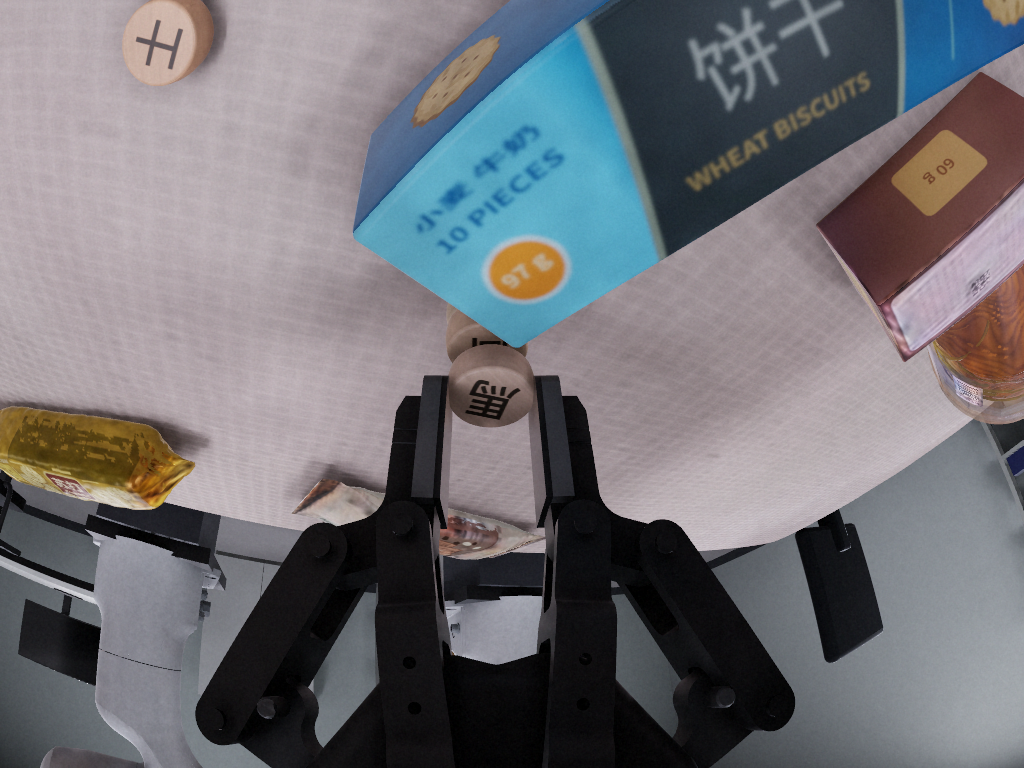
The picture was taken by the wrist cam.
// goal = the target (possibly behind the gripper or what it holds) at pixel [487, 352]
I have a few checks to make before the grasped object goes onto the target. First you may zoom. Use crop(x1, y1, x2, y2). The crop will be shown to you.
crop(420, 290, 600, 470)
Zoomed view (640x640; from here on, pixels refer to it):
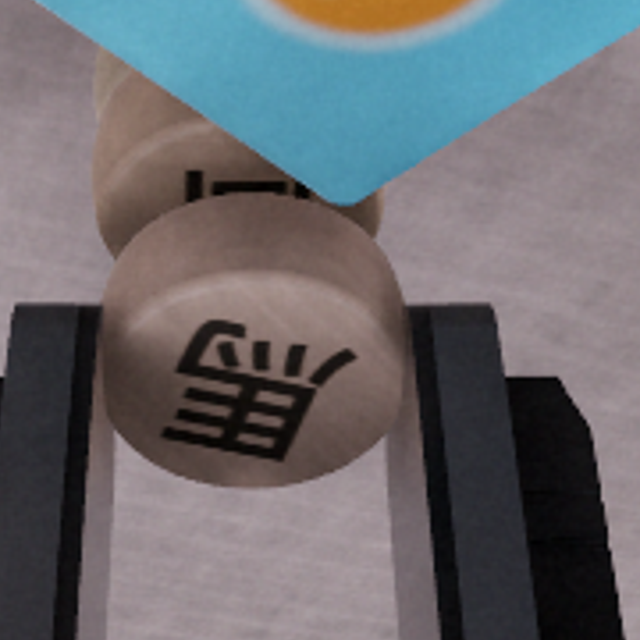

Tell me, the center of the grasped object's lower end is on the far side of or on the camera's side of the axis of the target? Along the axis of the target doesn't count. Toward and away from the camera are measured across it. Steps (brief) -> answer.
Leading end at [251, 301], target at [241, 221]
Gap along the axis ≈ 6.5 mm
Pushed straight on, it lands at [248, 241]
Its miss has a component of 20.1 px away from the camera
Scale that way ≈ 7.68 px/mm
Offset = 20.1 / 7.68 = 2.6 mm
=> far side

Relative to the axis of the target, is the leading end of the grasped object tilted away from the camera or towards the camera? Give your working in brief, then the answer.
If it were straight, the grasped object would be seen about 52° from end-on
It's seen about 43° from end-on
Its rear end leans 52 - 43 = 9° towards the camera, so its leading end points away from the camera
=> away

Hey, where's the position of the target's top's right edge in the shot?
[387, 213]

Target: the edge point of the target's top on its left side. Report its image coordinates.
[95, 229]

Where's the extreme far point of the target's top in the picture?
[246, 310]

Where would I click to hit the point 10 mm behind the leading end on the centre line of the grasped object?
[253, 388]

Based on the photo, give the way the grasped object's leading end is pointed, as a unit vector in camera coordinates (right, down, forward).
[-0.05, -0.69, 0.72]

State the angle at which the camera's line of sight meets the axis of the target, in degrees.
49°

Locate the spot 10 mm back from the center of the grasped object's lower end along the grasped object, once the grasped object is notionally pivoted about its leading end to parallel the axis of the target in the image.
[257, 401]

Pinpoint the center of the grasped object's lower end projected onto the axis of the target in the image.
[244, 282]
